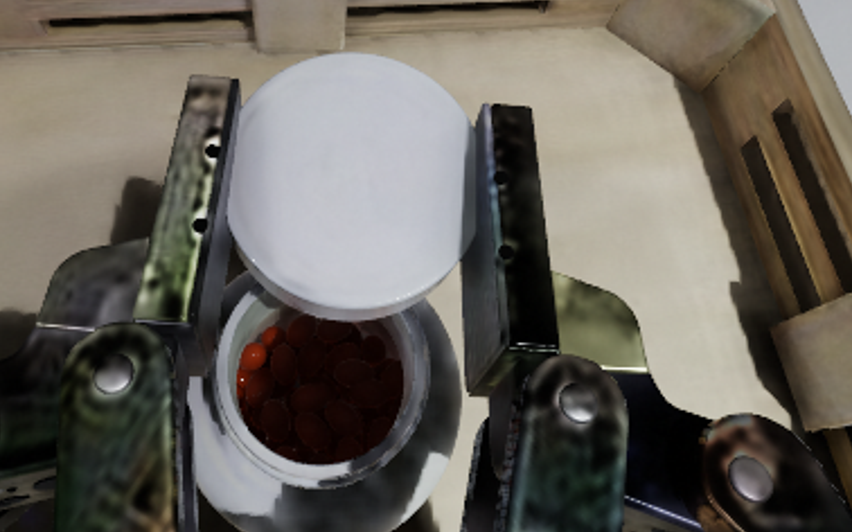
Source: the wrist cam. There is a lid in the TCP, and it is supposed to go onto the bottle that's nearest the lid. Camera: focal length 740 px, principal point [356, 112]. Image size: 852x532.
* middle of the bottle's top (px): [321, 359]
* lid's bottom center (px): [350, 193]
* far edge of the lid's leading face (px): [361, 82]
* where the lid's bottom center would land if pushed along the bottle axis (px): [345, 228]
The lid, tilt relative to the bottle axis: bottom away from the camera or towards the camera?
away
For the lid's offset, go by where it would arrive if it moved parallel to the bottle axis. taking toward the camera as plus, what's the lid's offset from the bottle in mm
-23.0 mm
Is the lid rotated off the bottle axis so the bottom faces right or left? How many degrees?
left, 1 degree
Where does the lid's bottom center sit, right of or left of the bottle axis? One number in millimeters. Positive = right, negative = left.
1.7
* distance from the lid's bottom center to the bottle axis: 23.1 mm
